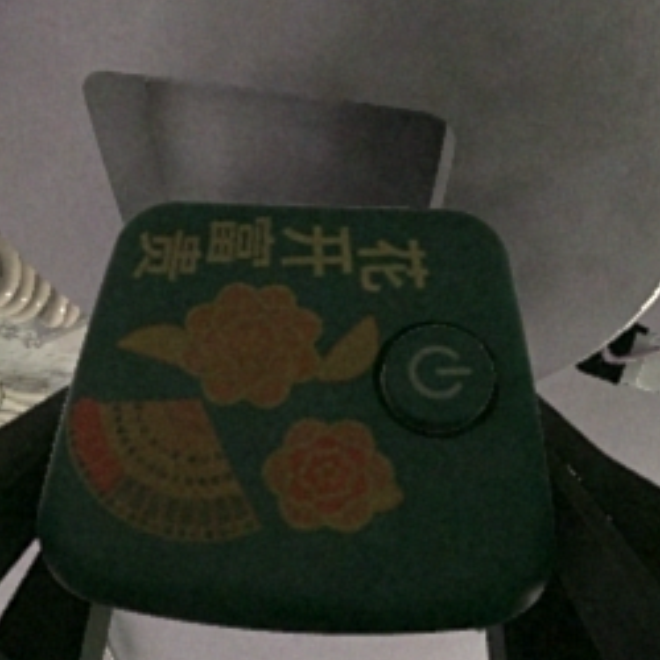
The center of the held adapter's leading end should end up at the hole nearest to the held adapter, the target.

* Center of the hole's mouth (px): [261, 228]
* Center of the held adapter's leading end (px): [313, 297]
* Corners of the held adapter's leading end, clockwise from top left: [151, 191], [477, 201], [423, 363], [206, 355]
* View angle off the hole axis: 51.4°
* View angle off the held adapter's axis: 57.6°
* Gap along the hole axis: 4.8 mm
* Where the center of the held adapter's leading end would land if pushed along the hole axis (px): [319, 277]
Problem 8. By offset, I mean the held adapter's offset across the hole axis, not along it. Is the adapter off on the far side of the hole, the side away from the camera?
Yes
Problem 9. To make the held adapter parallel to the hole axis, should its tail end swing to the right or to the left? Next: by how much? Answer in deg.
Left, 10.0°
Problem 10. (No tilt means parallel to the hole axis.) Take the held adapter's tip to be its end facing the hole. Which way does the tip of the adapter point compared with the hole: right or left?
Left
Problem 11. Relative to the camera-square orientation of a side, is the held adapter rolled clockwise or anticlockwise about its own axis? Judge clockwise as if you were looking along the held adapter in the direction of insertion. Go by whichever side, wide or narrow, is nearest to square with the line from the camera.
Anticlockwise
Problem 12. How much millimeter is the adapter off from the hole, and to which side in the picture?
12.7 mm to the right
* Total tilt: 10.0°
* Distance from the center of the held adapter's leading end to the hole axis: 15.5 mm
